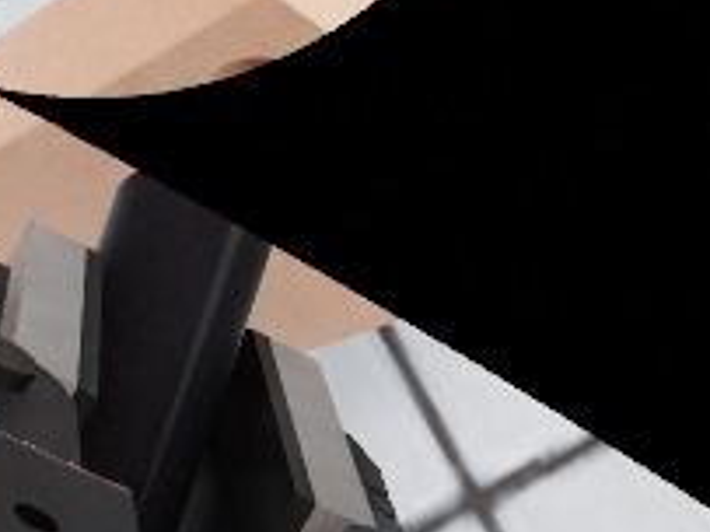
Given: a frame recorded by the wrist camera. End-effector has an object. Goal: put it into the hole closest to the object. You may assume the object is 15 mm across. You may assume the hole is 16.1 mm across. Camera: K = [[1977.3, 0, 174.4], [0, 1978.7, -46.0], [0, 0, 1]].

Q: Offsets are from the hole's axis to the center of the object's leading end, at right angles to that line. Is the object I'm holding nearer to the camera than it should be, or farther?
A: It's farther than it should be.
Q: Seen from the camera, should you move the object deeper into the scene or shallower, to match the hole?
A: Shallower
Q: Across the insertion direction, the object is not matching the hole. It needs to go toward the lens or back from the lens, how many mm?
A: Toward the lens, 3.1 mm.
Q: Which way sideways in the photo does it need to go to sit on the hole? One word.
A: right
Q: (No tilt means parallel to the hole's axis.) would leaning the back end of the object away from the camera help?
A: yes
